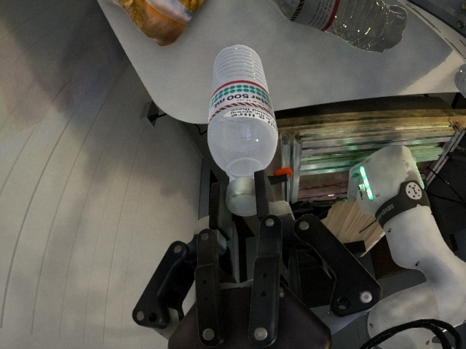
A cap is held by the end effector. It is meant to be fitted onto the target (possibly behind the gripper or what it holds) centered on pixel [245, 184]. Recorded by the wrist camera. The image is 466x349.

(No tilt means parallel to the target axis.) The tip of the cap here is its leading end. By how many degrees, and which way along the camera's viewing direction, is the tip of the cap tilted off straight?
13° away from the camera
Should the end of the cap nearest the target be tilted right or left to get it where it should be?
left
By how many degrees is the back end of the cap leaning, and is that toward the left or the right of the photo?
4°, toward the left.
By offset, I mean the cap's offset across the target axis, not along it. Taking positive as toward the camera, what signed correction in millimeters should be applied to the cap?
-5.7 mm
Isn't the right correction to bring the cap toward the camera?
No
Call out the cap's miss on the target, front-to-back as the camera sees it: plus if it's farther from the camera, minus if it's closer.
-5.7 mm
